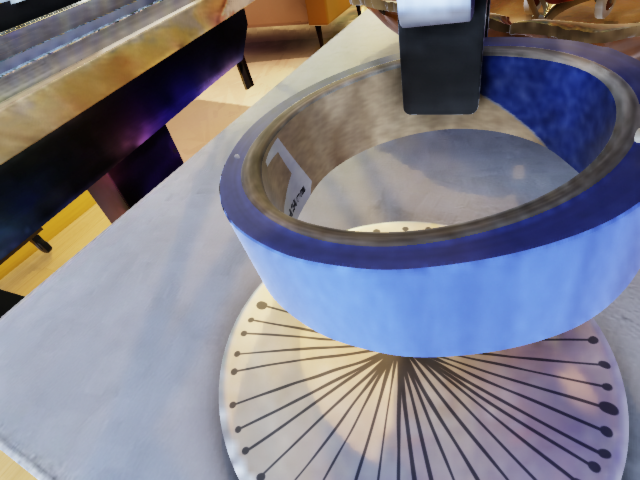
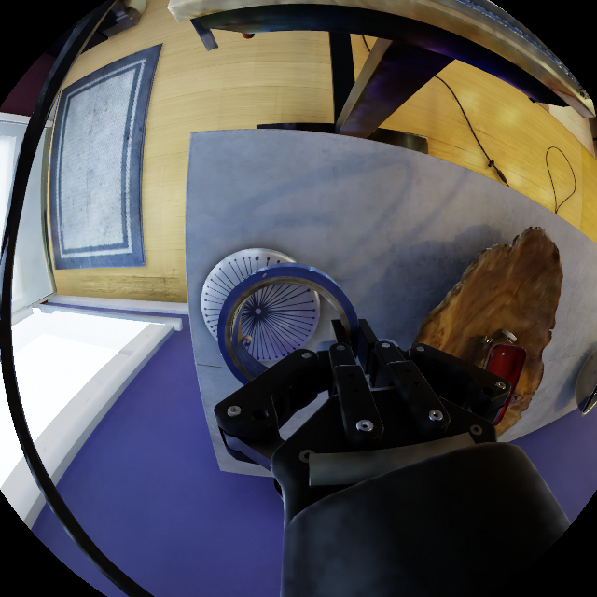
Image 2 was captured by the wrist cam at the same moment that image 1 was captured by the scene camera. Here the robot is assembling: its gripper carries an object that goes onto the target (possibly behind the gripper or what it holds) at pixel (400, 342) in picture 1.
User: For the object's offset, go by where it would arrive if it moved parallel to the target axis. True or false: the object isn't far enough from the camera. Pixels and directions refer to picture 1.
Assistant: False
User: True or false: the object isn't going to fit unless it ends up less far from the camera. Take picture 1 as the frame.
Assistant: True
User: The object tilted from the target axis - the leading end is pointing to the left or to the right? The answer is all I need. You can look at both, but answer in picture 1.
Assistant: right
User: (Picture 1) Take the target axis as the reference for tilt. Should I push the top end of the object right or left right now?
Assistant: Right
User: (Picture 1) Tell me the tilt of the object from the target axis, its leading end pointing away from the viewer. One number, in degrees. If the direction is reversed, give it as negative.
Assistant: -1
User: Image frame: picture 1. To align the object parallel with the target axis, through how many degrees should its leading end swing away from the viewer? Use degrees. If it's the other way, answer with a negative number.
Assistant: 1
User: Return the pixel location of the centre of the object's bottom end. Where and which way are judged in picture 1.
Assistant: (423, 200)
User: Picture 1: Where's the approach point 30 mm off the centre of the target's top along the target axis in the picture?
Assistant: (396, 269)
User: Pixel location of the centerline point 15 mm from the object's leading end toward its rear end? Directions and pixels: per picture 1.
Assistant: (417, 152)
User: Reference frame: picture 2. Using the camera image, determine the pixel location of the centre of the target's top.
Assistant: (258, 311)
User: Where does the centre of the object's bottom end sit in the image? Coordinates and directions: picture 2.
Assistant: (289, 327)
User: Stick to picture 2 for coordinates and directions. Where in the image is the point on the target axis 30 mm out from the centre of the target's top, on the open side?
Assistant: (252, 327)
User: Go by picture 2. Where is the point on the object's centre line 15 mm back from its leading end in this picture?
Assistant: (288, 335)
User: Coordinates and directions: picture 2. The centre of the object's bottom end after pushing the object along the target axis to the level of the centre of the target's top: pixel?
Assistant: (290, 312)
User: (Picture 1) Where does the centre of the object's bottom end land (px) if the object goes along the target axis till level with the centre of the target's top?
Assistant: (422, 271)
